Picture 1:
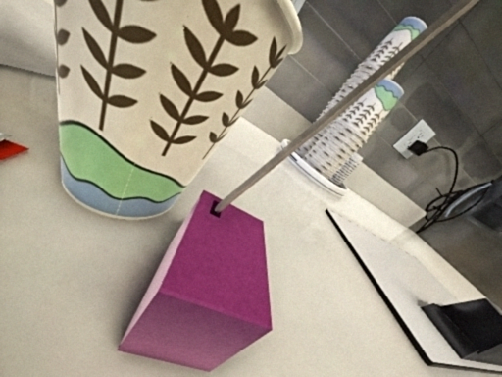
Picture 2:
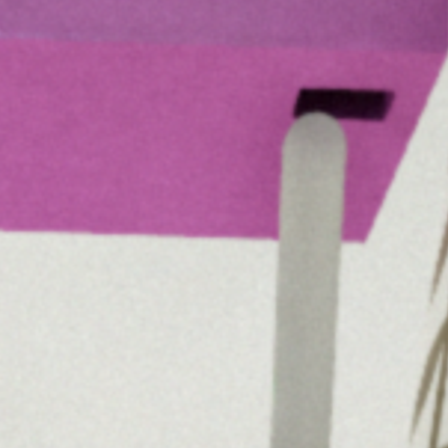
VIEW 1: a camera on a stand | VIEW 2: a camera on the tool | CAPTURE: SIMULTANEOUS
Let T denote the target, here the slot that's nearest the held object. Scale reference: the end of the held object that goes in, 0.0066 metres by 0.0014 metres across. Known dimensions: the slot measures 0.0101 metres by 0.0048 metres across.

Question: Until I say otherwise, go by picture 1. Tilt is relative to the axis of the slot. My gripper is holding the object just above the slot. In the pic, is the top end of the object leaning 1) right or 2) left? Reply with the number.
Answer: 1
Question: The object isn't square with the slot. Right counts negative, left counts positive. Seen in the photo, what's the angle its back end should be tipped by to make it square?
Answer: 13.4°
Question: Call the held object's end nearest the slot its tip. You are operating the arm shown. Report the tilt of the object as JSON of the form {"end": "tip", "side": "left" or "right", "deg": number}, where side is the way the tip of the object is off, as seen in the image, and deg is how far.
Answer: {"end": "tip", "side": "left", "deg": 13.4}
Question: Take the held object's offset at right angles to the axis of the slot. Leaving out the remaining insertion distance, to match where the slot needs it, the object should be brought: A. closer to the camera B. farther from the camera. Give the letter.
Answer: B
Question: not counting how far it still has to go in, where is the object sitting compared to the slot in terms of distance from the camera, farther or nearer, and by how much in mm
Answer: nearer, 3 mm
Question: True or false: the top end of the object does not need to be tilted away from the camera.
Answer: True
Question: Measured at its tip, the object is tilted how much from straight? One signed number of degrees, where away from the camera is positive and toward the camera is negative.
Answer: -4.4°
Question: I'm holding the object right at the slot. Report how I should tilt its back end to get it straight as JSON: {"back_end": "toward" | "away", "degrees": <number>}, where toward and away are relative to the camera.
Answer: {"back_end": "toward", "degrees": 4.4}
